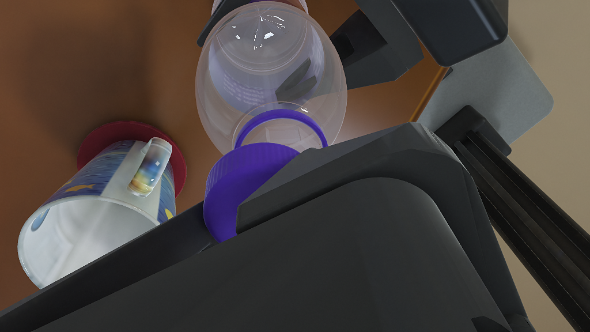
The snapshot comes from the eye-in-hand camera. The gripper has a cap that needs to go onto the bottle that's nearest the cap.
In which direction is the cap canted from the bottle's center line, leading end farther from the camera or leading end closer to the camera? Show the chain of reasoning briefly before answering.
If it were straight, the cap would be seen about 33° from end-on
It's seen about 39° from end-on
Its back end leans 39 - 33 = 6° farther from the camera, so its leading end points closer to the camera
=> closer
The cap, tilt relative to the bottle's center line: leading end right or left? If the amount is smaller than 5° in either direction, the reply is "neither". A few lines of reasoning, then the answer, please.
Leading end at (262, 188)
10 mm back along its center line: (264, 214)
If it were straight, that would be at (264, 210)
The difference has a component of 0.4 px right
At about 4.07 px/mm, that's 0.4 / 4.07 = 0.1 mm
Its back end leans asin(0.1 / 10) = 1° that way, so its leading end points left
=> neither
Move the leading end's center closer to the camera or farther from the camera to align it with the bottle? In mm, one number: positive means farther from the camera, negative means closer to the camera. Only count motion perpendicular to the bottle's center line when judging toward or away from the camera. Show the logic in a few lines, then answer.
Leading end at (262, 188), bottle at (284, 174)
Gap along the axis ≈ 8.8 mm
Pushed straight on, it lands at (261, 171)
Its miss has a component of 5.4 px closer to the camera
Scale that way ≈ 3.02 px/mm
Offset = 5.4 / 3.02 = 1.8 mm
=> 1.8
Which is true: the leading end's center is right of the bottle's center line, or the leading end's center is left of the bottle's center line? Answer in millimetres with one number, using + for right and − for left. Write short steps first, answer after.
Leading end at (262, 188), bottle at (284, 174)
Gap along the axis ≈ 8.8 mm
Pushed straight on, it lands at (261, 171)
Its miss has a component of 22.2 px left
Scale that way ≈ 3.53 px/mm
Offset = 22.2 / 3.53 = 6.3 mm
=> -6.3
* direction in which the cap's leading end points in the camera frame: [-0.12, -0.59, 0.80]
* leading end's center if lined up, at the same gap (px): (286, 191)
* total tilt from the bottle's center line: 7°
